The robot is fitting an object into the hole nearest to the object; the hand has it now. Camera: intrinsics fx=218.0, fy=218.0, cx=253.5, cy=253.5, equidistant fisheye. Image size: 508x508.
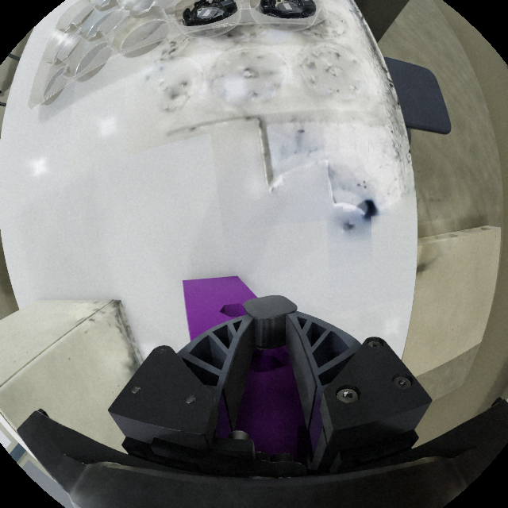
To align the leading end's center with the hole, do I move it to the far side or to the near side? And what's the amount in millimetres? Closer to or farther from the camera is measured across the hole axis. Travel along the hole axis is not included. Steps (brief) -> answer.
Leading end at [270, 336], hole at [264, 355]
Gap along the axis ≈ 12.2 mm
Pushed straight in, it lands at [269, 352]
Its miss has a component of 2.8 px to the far side
Scale that way ≈ 0.98 px/mm
Offset = 2.8 / 0.98 = 2.9 mm
So: 2.9 mm to the near side

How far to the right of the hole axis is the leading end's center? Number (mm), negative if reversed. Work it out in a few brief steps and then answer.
Leading end at [270, 336], hole at [264, 355]
Gap along the axis ≈ 12.2 mm
Pushed straight in, it lands at [269, 352]
Its miss has a component of 4.7 px right
Scale that way ≈ 1.64 px/mm
Offset = 4.7 / 1.64 = 2.9 mm
So: 2.9

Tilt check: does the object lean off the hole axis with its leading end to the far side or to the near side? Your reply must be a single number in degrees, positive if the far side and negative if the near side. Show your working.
If it were straight, the object would be seen about 56° from end-on
It's seen about 57° from end-on
Its rear end leans 57 - 56 = 1° to the far side, so its leading end points to the near side
So: -1
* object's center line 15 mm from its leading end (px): [269, 314]
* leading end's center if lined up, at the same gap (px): [265, 339]
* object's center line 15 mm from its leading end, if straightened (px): [271, 314]
